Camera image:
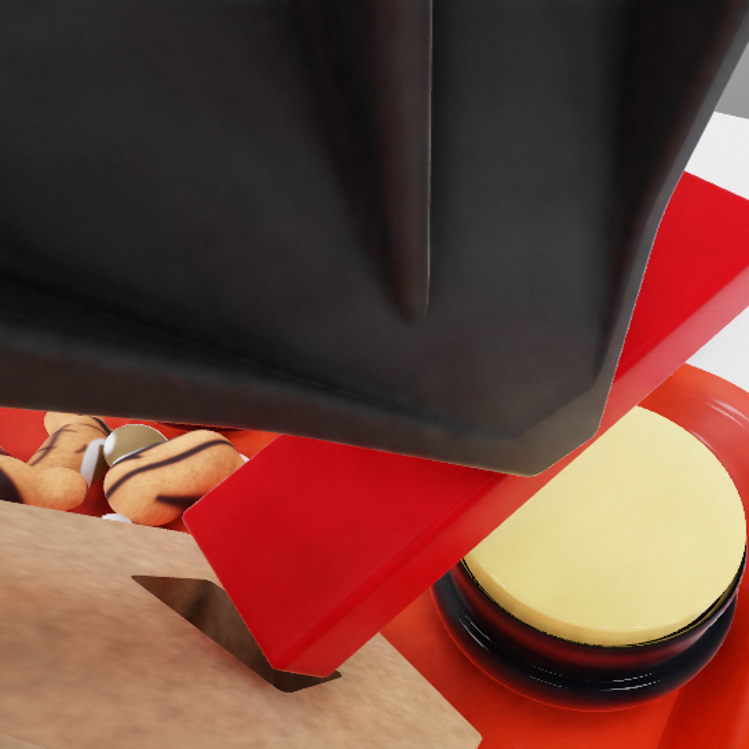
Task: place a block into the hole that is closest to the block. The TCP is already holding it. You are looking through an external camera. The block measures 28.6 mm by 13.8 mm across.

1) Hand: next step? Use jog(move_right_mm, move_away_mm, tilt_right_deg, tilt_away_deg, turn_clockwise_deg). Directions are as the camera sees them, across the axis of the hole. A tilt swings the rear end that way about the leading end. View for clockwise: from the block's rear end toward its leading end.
jog(0.7, 3.3, -20, 1, -6)

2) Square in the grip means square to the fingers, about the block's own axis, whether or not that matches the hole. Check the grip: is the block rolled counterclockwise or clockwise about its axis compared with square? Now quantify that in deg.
counterclockwise, 10°

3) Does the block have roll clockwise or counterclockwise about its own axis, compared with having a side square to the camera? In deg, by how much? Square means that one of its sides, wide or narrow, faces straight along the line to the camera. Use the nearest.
clockwise, 34°
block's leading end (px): (250, 599)
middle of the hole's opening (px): (240, 627)
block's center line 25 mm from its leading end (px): (386, 484)
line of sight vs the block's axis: 73°
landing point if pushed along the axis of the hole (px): (231, 633)
